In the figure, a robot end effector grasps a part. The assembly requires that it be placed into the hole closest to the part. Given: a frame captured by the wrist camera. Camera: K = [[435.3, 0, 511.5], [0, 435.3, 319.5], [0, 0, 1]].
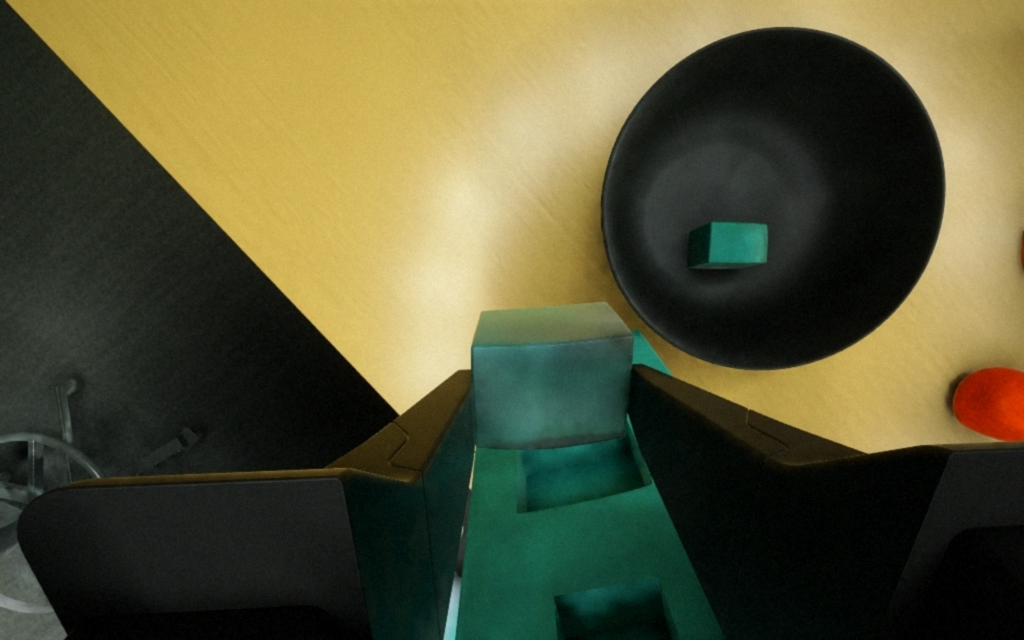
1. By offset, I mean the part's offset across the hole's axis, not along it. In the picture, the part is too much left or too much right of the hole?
Too much left

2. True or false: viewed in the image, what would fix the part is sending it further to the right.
True

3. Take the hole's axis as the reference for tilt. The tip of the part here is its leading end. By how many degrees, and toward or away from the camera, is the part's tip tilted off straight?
2.4 degrees, toward the camera.

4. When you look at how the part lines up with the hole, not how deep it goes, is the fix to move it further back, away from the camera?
Yes

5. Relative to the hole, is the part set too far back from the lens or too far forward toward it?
Too far forward toward the lens, 21.1 mm.

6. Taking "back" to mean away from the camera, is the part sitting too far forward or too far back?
too far forward

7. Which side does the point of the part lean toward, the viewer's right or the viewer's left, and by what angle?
The viewer's left, 11.6°

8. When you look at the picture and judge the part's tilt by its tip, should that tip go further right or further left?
The tip should go further right.

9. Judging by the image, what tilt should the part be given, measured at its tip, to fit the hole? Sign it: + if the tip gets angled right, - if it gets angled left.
11.6°
